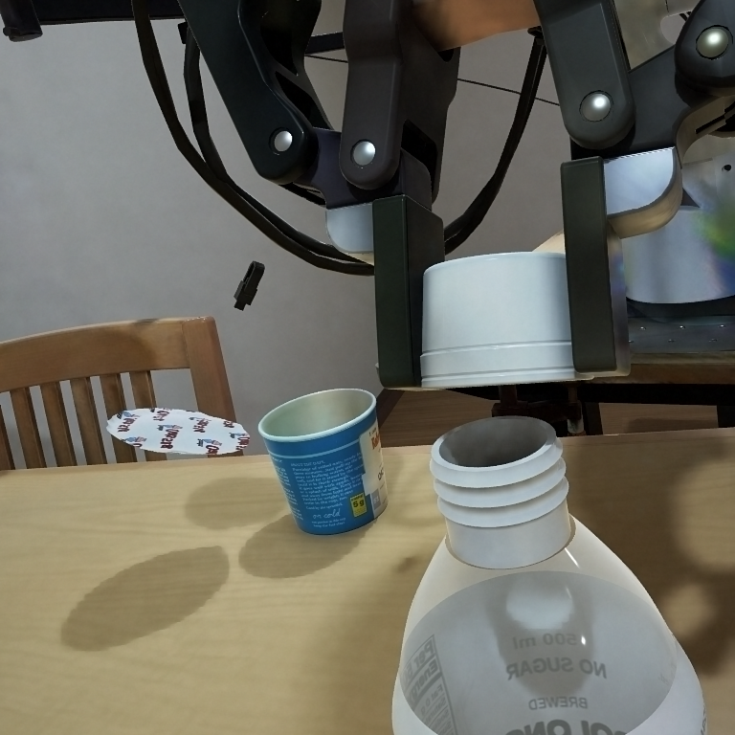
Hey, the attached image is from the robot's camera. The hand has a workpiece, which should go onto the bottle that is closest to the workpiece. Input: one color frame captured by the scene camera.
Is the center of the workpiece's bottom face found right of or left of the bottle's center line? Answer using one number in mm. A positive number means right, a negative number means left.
5
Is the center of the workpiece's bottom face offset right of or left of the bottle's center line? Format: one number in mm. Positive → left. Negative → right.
-5
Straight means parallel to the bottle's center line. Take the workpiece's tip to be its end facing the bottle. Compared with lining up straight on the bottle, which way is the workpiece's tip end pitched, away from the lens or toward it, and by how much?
Toward the lens, 20°
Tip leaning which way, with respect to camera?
Toward the camera.
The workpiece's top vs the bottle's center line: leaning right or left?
Right
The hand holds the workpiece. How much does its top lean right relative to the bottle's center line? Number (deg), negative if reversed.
7
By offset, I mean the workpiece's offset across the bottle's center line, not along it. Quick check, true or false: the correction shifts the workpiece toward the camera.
False
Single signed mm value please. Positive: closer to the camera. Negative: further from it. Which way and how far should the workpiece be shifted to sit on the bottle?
-1
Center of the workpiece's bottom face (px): (506, 384)
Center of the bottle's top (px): (492, 441)
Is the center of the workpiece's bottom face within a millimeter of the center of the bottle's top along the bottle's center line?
No
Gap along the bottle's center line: 12 mm
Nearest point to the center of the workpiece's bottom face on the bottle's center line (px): (482, 387)
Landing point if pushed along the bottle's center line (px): (516, 439)
